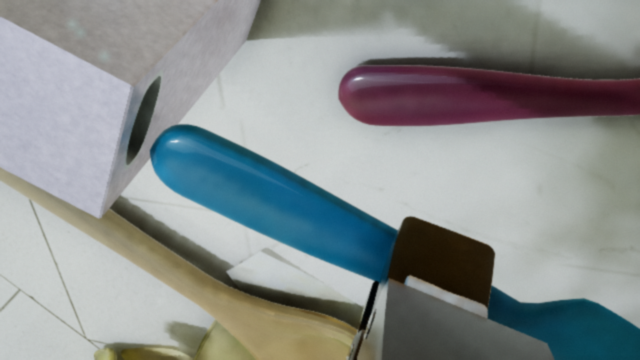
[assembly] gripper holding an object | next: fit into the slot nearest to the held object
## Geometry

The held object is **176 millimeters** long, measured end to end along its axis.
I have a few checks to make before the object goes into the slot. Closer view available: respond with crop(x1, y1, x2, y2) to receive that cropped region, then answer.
crop(60, 20, 400, 360)
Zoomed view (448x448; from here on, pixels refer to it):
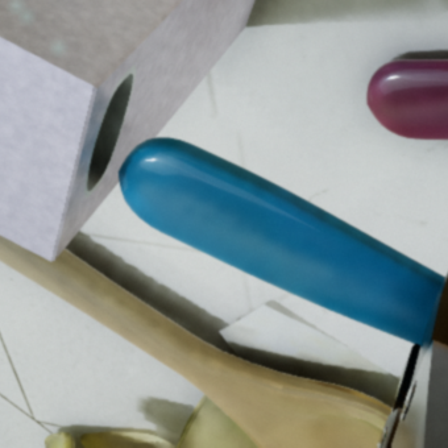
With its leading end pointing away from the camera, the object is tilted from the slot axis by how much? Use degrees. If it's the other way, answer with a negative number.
+3.5
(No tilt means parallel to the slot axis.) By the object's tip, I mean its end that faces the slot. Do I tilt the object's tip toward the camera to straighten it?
Yes.
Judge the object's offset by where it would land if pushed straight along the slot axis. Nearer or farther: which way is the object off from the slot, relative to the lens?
Farther
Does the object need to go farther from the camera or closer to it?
Closer to the camera, by 7 mm.
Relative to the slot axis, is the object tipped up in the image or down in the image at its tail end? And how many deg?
Up, 1.1°
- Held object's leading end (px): (123, 165)
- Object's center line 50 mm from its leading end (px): (362, 285)
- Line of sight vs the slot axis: 76.8°
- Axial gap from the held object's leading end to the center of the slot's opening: 3 mm
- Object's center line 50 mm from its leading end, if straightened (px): (359, 289)
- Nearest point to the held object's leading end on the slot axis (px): (125, 144)
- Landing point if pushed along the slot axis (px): (107, 157)
